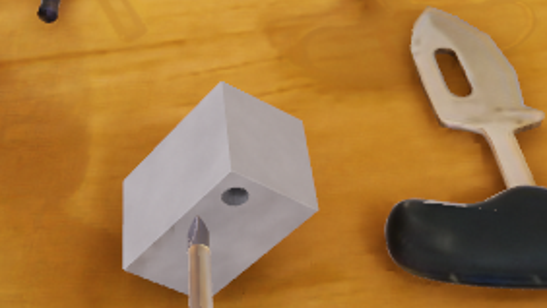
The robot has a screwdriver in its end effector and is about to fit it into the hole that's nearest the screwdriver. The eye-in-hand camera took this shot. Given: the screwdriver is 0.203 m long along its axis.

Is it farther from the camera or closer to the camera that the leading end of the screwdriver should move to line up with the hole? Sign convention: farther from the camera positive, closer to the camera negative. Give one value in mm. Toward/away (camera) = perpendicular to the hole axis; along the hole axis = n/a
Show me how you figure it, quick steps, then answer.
Leading end at (197,216), hole at (235,196)
Gap along the axis ≈ 6.3 mm
Pushed straight in, it lands at (196,195)
Its miss has a component of 4.6 px closer to the camera
Scale that way ≈ 2.78 px/mm
Offset = 4.6 / 2.78 = 1.7 mm
So: 1.7

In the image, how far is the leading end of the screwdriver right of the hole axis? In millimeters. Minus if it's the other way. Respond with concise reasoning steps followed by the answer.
Leading end at (197,216), hole at (235,196)
Gap along the axis ≈ 6.3 mm
Pushed straight in, it lands at (196,195)
Its miss has a component of 38.8 px left
Scale that way ≈ 4.28 px/mm
Offset = 38.8 / 4.28 = 9.1 mm
So: -9.1

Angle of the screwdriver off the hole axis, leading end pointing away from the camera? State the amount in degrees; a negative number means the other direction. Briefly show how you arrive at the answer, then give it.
If it were straight, the screwdriver would be seen about 51° from end-on
It's seen about 51° from end-on
Its tail end leans 51 - 51 = 0°
So: 0

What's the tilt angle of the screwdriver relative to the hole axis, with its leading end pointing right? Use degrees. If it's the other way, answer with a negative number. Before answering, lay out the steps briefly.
Leading end at (197,216)
10 mm back along its center line: (198,251)
If it were straight, that would be at (199,251)
The difference has a component of 1.0 px left
At about 4.51 px/mm, that's 1.0 / 4.51 = 0.2 mm
Its tail end leans asin(0.2 / 10) = 1° that way, so its leading end points right
So: 1
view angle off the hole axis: 50°
